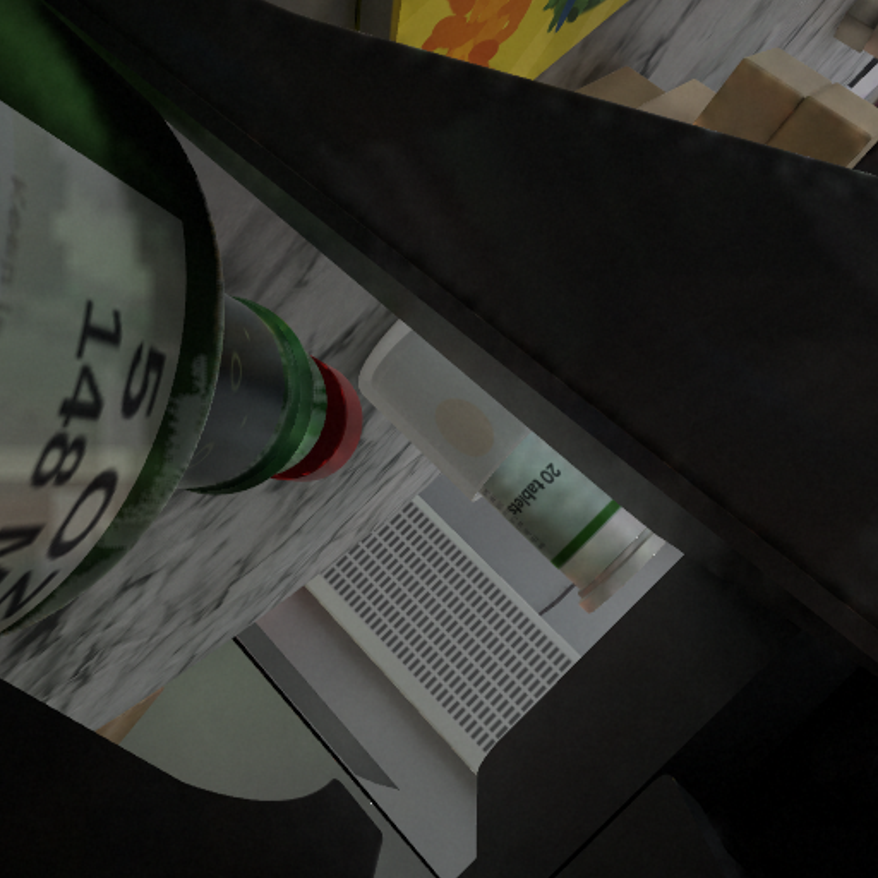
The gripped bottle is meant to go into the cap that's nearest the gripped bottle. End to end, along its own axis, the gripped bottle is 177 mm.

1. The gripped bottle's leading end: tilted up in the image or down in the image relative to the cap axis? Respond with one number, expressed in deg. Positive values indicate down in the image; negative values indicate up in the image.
-1

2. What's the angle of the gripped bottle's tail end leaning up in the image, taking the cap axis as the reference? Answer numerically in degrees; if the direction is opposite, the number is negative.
-1

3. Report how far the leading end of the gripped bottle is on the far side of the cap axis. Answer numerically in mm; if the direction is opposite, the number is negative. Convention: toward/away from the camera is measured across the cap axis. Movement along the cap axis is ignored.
-3.8

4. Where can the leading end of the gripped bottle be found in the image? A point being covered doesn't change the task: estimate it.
(256, 403)

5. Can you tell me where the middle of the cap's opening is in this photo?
(283, 414)

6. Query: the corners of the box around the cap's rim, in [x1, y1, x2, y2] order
[225, 352, 345, 477]

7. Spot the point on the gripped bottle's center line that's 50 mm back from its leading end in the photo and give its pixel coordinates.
(110, 367)

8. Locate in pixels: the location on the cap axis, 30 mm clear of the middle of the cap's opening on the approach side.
(227, 396)

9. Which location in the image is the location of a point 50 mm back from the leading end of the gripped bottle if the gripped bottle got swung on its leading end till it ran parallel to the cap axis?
(107, 356)

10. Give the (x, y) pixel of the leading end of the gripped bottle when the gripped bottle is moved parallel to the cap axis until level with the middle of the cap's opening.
(303, 418)
